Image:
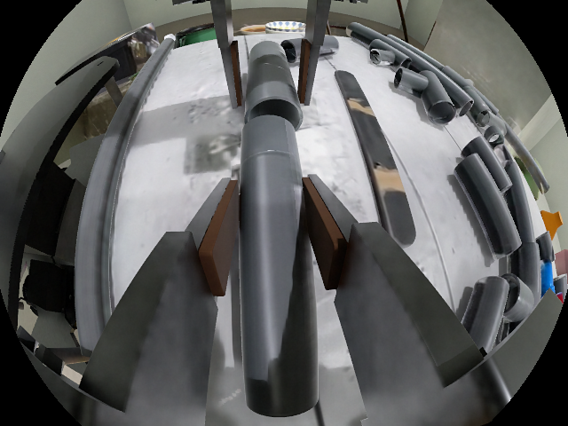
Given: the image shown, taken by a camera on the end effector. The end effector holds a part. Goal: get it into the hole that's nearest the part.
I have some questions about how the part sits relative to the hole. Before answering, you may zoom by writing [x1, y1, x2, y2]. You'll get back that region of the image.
[100, 60, 400, 360]
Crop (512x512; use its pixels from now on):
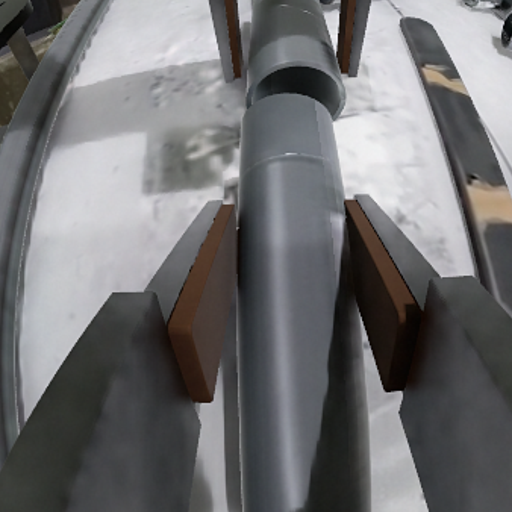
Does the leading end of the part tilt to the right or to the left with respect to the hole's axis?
Right
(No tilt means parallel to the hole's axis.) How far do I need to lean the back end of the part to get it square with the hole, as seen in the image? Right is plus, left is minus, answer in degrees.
2.0°
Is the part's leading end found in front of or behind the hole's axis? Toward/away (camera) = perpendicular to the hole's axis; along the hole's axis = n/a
In front
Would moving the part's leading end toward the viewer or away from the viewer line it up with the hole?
Away
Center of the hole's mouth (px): (296, 101)
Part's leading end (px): (286, 127)
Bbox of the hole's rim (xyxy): [252, 65, 340, 131]
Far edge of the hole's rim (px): (298, 131)
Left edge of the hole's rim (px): (251, 105)
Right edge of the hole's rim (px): (340, 98)
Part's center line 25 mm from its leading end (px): (288, 198)
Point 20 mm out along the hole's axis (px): (300, 144)
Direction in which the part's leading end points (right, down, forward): [-0.06, -0.92, 0.38]
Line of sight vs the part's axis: 45.7°
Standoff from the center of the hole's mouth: 15.5 mm
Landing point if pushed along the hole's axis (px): (284, 94)
